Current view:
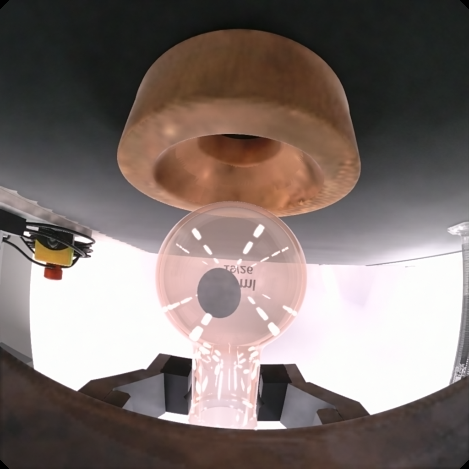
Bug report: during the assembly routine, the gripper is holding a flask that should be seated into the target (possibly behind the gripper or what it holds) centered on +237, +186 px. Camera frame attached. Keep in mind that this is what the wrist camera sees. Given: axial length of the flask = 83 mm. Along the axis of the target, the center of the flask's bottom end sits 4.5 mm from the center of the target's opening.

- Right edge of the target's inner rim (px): [318, 193]
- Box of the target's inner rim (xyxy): [151, 136, 323, 211]

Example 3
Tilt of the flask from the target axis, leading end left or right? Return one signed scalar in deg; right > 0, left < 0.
0

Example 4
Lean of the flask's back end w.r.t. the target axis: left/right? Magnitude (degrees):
0°

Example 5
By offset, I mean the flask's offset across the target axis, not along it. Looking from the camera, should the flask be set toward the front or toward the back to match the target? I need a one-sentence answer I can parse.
It should be set toward the front.

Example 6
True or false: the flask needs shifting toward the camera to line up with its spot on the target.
True
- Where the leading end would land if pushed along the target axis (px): [235, 193]
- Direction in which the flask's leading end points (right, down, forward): [0.05, -0.99, 0.16]

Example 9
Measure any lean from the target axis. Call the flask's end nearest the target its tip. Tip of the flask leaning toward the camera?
Yes

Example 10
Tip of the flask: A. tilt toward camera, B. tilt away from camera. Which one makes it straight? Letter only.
B
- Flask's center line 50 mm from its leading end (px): [227, 347]
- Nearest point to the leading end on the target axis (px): [236, 198]
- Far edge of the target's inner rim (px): [235, 211]
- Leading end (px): [235, 204]
